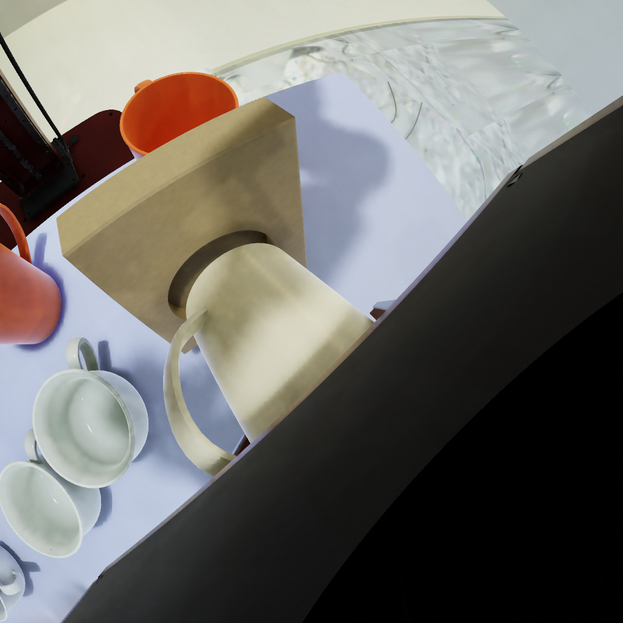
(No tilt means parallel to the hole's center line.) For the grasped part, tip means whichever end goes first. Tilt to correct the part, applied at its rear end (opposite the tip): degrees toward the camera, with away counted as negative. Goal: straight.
-12.6°

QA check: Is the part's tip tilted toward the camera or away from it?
The tip is tilted 12.6° away from the camera.

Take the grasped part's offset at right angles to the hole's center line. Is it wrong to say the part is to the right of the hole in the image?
No

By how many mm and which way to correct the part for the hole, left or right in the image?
2.8 mm left

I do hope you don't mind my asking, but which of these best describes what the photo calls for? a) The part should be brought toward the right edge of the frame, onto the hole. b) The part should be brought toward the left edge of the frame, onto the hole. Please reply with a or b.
b

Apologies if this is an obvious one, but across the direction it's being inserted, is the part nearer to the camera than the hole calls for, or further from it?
further

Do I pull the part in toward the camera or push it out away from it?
Pull it in toward the camera, 2.1 mm.

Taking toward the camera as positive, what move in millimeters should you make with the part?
2.1 mm
